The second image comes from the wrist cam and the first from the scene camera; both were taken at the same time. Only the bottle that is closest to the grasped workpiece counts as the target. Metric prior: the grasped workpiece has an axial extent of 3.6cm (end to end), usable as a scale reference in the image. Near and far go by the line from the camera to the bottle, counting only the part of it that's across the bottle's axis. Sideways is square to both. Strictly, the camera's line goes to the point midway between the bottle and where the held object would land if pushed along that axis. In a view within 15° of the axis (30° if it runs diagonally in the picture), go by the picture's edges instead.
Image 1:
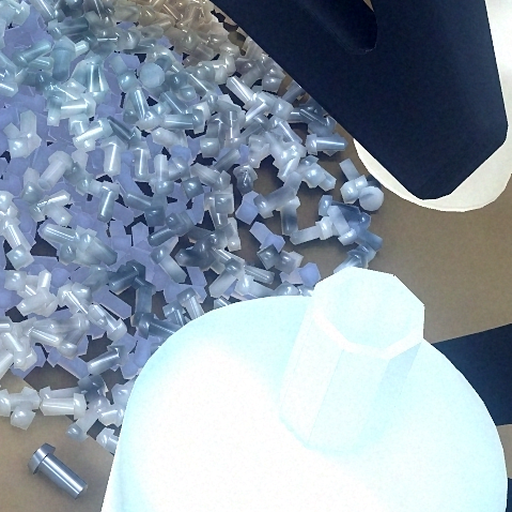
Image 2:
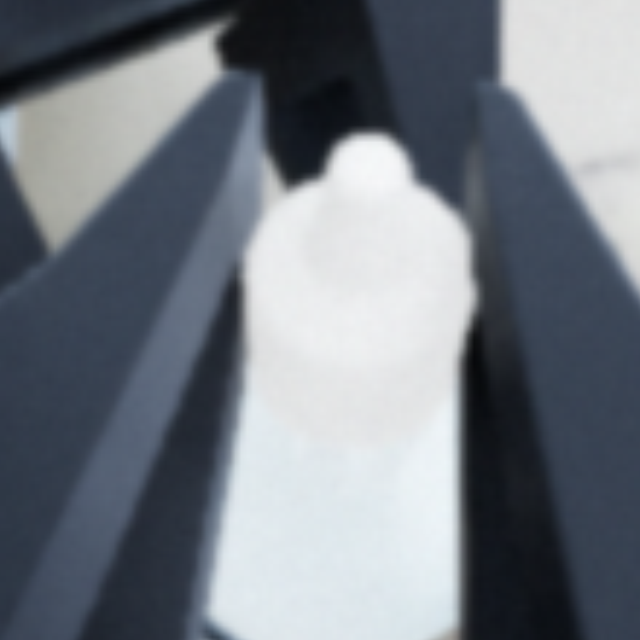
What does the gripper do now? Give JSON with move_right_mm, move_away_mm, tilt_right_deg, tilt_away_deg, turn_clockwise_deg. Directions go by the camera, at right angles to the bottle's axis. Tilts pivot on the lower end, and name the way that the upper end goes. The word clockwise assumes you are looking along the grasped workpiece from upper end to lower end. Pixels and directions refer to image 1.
{"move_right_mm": -0.2, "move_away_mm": -5.0, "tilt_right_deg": -4, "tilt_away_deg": -4, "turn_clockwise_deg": 0}
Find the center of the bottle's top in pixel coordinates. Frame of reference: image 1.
[368, 312]
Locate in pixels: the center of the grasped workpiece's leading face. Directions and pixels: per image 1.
[431, 151]
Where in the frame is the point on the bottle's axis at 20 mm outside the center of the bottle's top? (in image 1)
[413, 192]
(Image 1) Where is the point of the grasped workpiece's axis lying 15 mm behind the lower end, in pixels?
[481, 48]
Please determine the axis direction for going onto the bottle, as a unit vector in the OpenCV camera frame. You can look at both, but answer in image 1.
[-0.12, 0.61, 0.78]
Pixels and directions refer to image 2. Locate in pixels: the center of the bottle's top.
[371, 395]
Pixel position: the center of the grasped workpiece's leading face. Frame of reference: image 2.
[354, 352]
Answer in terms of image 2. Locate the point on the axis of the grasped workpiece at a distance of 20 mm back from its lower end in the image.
[354, 258]
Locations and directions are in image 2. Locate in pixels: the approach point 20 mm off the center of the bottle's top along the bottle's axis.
[399, 325]
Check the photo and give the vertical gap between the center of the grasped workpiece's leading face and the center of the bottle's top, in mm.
21 mm
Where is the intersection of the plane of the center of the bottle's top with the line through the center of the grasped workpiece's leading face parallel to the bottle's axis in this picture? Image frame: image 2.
[330, 423]
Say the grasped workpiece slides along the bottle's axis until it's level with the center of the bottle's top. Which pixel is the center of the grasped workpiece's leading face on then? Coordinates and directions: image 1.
[382, 281]
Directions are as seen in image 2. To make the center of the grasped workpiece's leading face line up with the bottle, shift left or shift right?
right
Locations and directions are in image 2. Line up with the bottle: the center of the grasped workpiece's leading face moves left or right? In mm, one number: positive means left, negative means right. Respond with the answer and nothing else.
-3
